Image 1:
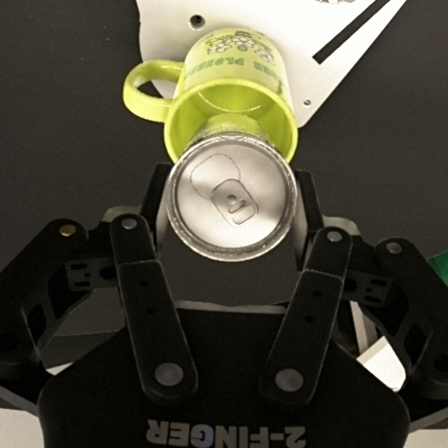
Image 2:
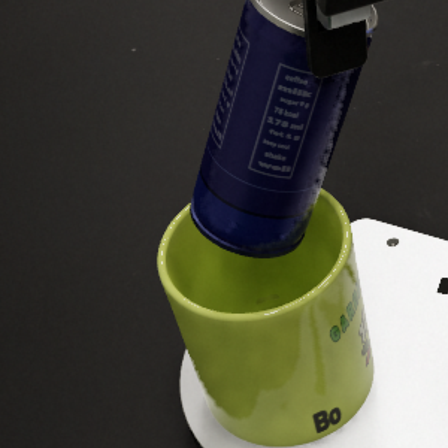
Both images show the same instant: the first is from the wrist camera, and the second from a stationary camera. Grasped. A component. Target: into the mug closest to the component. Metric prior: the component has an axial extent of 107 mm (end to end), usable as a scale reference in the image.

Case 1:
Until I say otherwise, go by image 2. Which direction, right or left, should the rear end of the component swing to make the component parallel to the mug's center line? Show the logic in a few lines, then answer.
Leading end at [247, 220]
50 mm back along its center line: [276, 123]
If it were straight, that would be at [223, 133]
The difference has a component of 54.2 px right
At about 2.5 px/mm, that's 54.2 / 2.5 = 21.7 mm
Its rear end leans asin(21.7 / 50) = 26° that way, so its leading end points left
Answer: Left
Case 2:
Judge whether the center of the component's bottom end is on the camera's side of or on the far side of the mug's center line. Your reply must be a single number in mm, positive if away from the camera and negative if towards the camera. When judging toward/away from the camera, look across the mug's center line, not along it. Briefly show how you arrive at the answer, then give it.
Image 2: leading end at [247, 220], mug at [253, 243]
Image 1: leading end at [230, 153], mug at [230, 139]
Let g be the gap along the axis, d the offset away from image 2's camera, and s the offset to the right in image 2
s ≈ -0.1 mm
In image 2 it looks 9.8 mm out along the axis: 0.71 g + 0.71 d = 9.8
In image 1 it looks 0.5 mm across the axis (right is positive): -0.99 d + 0.17 s = 0.5
Solving: g = 14.3 mm, d = -0.5 mm
Answer: -0.5
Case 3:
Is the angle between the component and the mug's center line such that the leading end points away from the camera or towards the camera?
Towards
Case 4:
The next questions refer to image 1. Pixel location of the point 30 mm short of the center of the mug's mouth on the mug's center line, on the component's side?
[229, 168]
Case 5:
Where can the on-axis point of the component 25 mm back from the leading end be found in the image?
[230, 160]
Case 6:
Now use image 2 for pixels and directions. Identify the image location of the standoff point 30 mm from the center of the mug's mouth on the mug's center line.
[240, 193]
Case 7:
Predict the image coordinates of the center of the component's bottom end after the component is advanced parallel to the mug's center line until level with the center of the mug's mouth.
[253, 244]
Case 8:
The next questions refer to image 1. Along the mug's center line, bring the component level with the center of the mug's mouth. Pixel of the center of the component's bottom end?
[231, 139]
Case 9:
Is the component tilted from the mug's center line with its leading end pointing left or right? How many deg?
1° left
